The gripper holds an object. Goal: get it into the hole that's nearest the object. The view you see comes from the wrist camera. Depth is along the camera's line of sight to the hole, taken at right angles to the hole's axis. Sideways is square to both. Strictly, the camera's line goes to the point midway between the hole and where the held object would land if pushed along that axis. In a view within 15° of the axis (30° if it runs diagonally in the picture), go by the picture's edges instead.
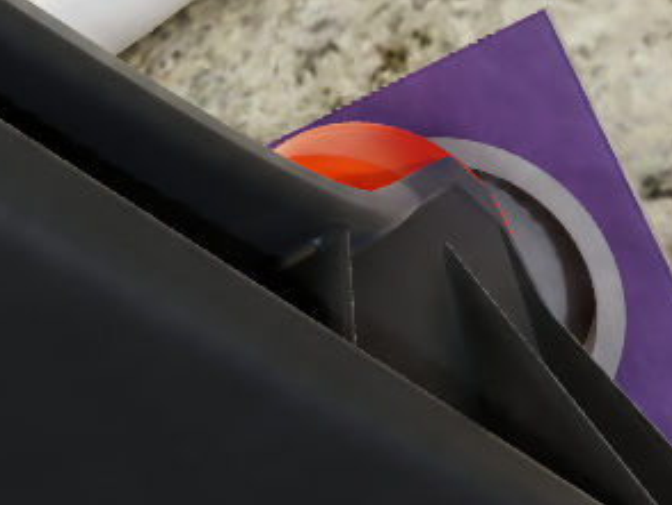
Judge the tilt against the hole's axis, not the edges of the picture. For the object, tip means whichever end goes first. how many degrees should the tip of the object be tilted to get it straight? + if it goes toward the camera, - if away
-4°
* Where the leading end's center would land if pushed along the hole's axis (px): (374, 261)
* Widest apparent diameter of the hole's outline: 306 px
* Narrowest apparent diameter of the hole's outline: 278 px
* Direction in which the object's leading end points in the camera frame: [0.26, -0.23, 0.94]
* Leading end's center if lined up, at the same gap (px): (437, 321)
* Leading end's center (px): (368, 269)
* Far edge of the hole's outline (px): (375, 427)

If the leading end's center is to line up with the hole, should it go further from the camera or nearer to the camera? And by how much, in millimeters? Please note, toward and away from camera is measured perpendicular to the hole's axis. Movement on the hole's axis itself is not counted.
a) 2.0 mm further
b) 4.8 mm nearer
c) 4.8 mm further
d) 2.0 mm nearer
a

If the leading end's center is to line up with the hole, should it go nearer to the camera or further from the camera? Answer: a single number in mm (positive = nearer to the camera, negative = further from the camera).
-2.0
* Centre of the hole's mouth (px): (441, 311)
